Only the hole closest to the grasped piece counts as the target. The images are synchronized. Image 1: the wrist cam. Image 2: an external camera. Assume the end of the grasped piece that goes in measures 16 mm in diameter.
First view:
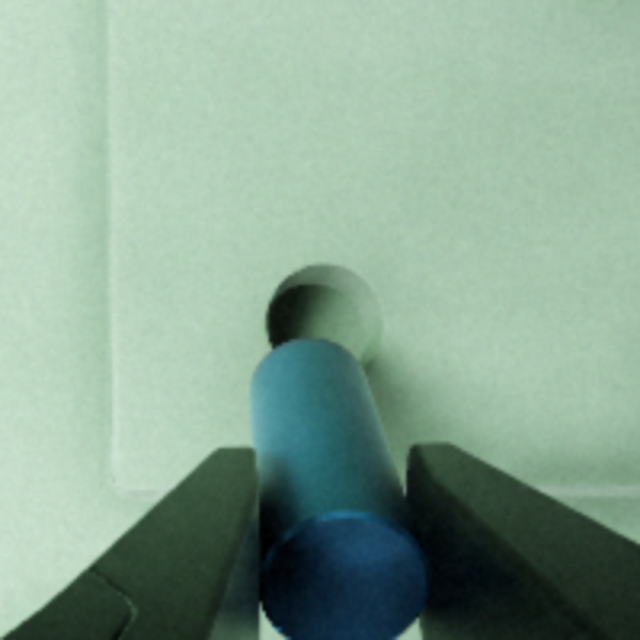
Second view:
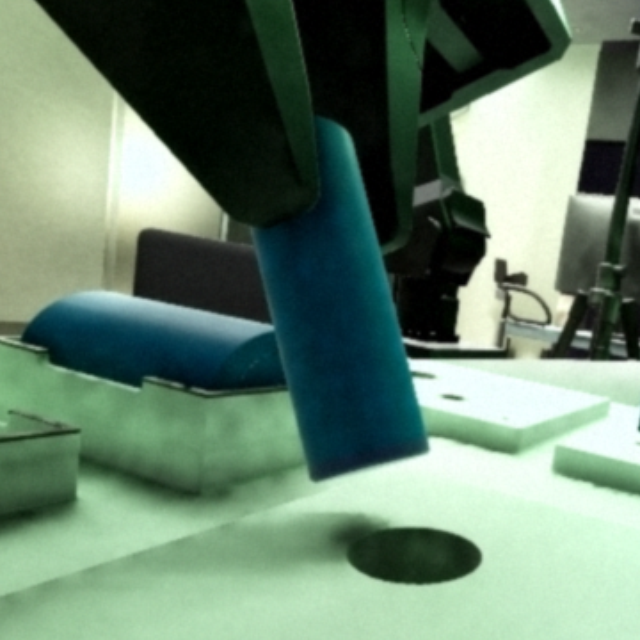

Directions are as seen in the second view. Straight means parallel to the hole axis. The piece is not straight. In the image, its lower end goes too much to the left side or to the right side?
right
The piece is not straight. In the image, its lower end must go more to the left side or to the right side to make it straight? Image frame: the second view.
left
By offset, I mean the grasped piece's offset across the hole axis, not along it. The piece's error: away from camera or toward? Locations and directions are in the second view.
Away from the camera.
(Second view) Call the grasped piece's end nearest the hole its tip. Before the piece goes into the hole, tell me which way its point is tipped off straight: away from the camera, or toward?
Toward
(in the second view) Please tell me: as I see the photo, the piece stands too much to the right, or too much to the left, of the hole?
Too much to the left
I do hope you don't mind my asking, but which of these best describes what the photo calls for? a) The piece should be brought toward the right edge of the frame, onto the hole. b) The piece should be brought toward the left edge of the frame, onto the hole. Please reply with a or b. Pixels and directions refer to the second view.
a
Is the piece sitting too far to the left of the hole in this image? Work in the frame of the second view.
Yes
